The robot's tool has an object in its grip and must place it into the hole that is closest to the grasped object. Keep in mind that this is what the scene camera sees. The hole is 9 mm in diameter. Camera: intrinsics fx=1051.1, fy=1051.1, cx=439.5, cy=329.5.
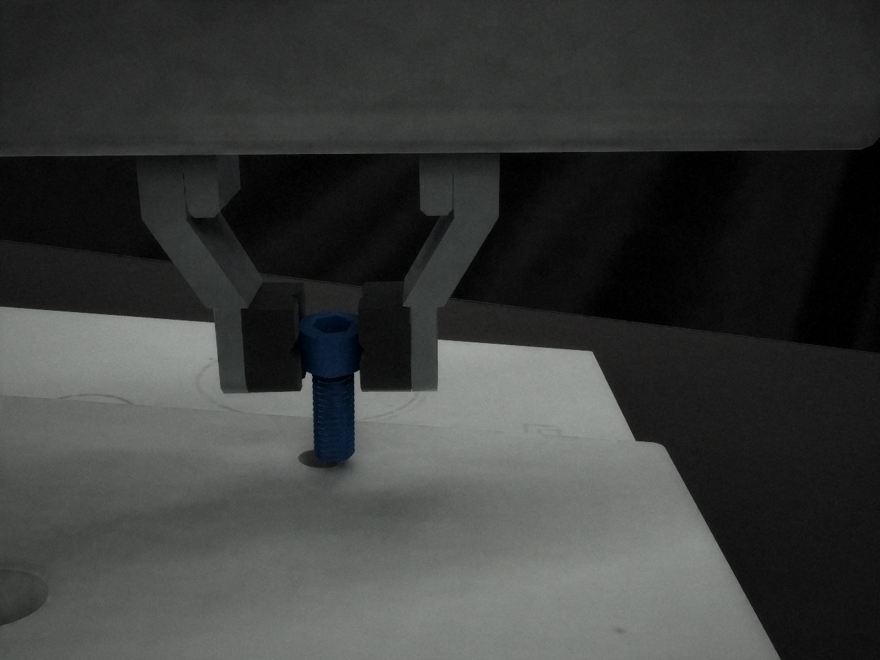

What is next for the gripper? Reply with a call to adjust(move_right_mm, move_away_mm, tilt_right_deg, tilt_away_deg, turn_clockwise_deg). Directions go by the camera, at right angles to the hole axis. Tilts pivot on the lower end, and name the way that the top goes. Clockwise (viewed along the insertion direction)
adjust(-2.7, 1.7, 4, 9, 0)

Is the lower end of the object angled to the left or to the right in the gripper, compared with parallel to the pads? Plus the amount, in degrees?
left, 2 deg
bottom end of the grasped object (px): [334, 451]
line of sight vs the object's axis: 58 deg
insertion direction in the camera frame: [-0.08, 0.96, 0.28]
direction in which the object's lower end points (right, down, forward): [-0.02, 0.90, 0.44]
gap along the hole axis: 2.4 mm
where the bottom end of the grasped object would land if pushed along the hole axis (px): [333, 462]
